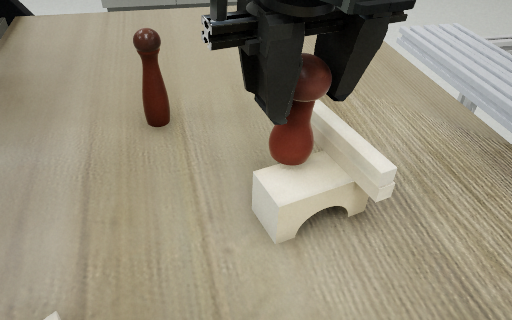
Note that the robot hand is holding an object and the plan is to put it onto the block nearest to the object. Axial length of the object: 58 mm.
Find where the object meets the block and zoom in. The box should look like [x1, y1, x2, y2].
[140, 10, 380, 250]
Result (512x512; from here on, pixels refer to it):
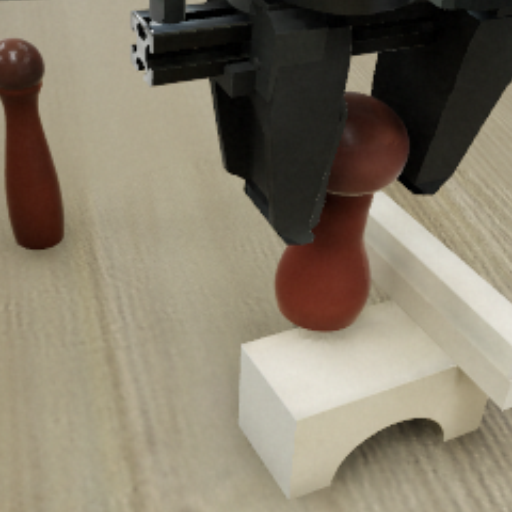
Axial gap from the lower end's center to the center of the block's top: 4.6 mm
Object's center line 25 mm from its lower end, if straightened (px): (327, 222)
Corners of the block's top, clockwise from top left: (239, 343), (387, 299), (453, 366), (296, 420)
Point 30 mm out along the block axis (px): (359, 256)
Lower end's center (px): (318, 303)
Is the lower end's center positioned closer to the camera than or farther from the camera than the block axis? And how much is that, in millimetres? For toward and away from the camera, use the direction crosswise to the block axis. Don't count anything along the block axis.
13.6 mm farther
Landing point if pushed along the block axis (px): (317, 317)
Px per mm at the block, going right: 4.0
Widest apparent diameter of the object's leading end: 88 px
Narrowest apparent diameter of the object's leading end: 57 px
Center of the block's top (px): (345, 354)
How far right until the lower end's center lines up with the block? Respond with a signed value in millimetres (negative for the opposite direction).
8.5
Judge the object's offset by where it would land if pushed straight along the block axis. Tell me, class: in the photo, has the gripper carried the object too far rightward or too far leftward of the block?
It has carried it too far leftward.
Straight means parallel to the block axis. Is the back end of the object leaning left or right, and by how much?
Right, 3°
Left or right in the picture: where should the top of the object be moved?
Left
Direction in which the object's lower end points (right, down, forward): [-0.07, 0.74, 0.67]
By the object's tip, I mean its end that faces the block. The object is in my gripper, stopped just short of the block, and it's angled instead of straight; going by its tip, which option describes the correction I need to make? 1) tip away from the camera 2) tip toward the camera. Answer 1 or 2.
2
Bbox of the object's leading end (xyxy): [275, 276, 362, 333]
